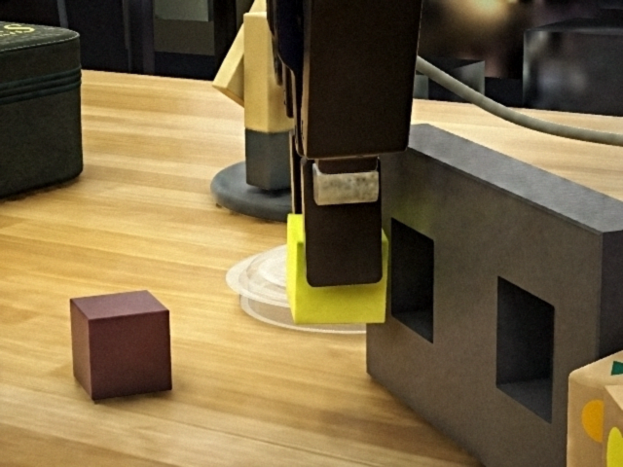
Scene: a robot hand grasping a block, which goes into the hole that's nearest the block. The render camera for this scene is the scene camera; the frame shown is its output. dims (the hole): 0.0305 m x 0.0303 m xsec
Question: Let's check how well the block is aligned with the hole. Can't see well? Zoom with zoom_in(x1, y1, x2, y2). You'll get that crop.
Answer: zoom_in(230, 150, 480, 400)
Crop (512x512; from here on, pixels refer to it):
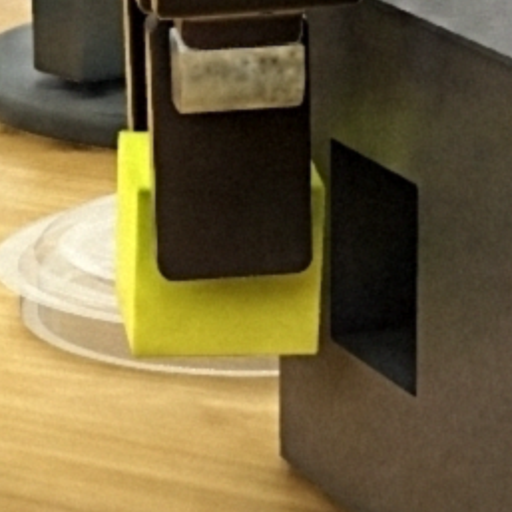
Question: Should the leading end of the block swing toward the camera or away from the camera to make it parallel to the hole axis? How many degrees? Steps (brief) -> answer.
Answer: If it were straight, the block would be seen about 68° from end-on
It's seen about 81° from end-on
Its rear end leans 81 - 68 = 13° away from the camera, so its leading end points toward the camera
So: away, 13°
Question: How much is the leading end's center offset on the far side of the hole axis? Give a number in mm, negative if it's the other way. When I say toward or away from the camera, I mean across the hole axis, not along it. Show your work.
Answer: Leading end at [308, 239], hole at [372, 265]
Gap along the axis ≈ 4.6 mm
Pushed straight in, it lands at [337, 236]
Its miss has a component of 31.5 px away from the camera
Scale that way ≈ 2.71 px/mm
Offset = 31.5 / 2.71 = 11.6 mm
So: 11.6
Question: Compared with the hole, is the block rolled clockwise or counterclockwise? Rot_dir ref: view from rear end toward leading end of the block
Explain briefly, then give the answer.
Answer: Across its leading end, its midline runs from [304, 321] to [311, 156]
Matched to the hole, that would run from [305, 324] to [310, 153]
So it's rolled about 6° clockwise
So: clockwise
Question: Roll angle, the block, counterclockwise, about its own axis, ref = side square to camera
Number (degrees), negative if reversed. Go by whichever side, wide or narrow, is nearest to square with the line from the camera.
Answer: -21
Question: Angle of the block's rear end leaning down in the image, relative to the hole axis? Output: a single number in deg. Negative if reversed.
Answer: -5
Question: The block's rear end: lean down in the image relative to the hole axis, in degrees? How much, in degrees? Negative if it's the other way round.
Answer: -5
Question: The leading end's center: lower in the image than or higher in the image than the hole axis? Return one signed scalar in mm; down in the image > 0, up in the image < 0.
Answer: -4.6
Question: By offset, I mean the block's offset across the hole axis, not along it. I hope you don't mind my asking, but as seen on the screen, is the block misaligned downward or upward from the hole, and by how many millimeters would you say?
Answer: Upward, 4.6 mm
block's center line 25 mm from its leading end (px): [135, 242]
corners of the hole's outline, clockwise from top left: [330, 137], [417, 185], [416, 398], [330, 339]
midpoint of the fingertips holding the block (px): [225, 227]
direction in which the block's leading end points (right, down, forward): [0.99, -0.01, 0.12]
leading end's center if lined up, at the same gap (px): [342, 268]
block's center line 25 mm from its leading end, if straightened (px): [145, 258]
